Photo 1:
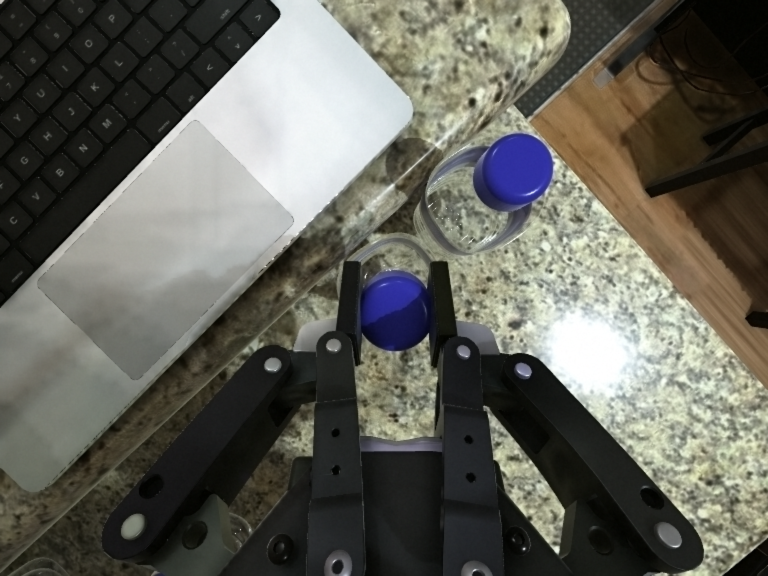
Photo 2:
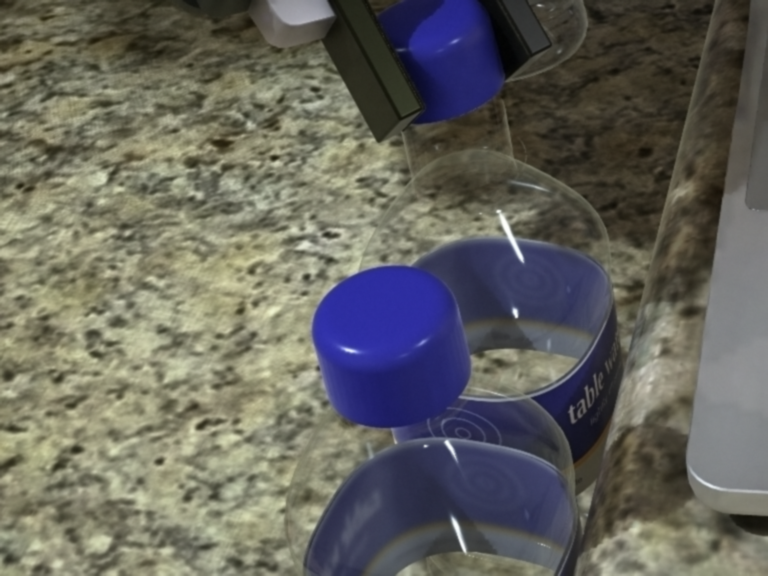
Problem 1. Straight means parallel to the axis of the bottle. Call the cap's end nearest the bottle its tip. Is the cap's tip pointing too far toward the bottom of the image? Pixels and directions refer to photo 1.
No

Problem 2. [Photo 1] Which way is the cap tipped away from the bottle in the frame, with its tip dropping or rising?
rising

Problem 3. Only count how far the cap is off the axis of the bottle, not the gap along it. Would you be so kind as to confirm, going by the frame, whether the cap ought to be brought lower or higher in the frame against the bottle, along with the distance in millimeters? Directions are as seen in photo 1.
Higher, 4.1 mm
